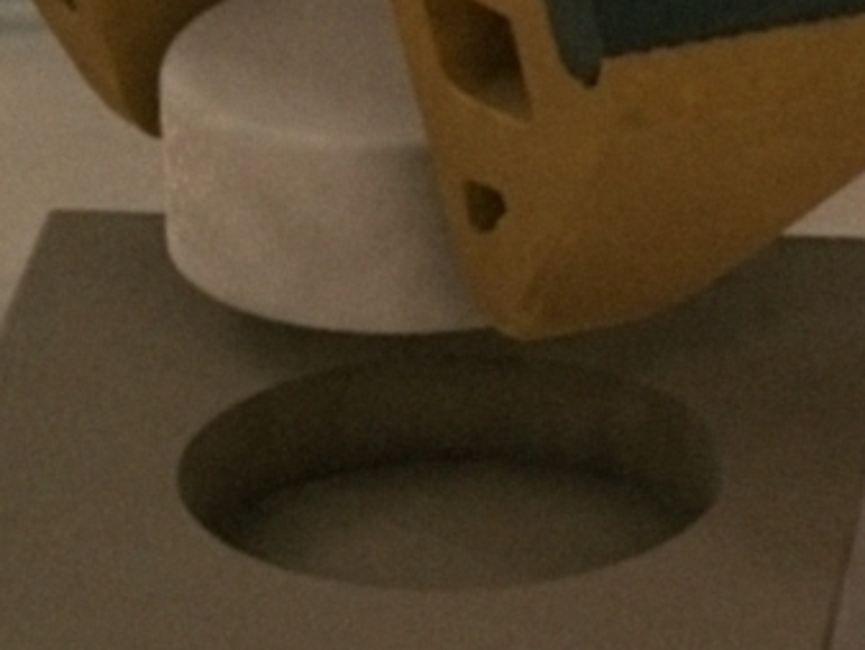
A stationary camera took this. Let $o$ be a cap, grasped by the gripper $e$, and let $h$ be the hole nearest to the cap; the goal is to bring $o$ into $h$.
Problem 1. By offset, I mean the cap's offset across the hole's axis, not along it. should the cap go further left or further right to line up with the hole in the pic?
further right
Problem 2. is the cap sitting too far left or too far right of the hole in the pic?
too far left
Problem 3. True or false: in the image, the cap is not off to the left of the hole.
False
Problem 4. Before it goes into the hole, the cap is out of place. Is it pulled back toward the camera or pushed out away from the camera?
Pushed out
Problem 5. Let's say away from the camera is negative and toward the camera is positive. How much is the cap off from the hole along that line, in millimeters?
-26.7 mm
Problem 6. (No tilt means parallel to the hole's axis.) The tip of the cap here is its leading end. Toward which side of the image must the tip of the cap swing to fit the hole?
Left
